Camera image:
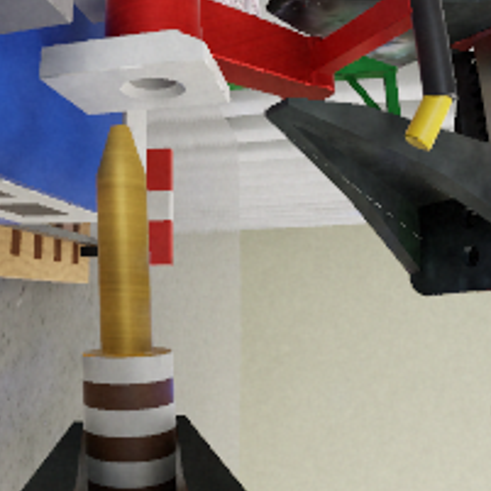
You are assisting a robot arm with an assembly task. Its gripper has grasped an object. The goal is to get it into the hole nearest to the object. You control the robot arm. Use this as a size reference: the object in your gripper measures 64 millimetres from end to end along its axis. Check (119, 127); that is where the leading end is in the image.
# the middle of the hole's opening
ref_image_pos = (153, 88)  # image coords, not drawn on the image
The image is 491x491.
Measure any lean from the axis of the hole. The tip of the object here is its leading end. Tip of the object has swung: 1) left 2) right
1
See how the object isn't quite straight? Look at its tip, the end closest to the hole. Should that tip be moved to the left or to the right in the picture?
Right
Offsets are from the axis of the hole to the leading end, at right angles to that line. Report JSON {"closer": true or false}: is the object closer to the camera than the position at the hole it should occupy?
{"closer": true}
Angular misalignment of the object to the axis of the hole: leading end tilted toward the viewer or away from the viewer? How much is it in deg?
0°
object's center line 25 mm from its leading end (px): (124, 284)
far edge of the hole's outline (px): (152, 97)
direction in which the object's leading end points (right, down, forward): [-0.04, -0.97, 0.25]
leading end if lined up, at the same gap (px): (152, 140)
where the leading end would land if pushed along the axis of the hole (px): (122, 72)
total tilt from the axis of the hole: 4°
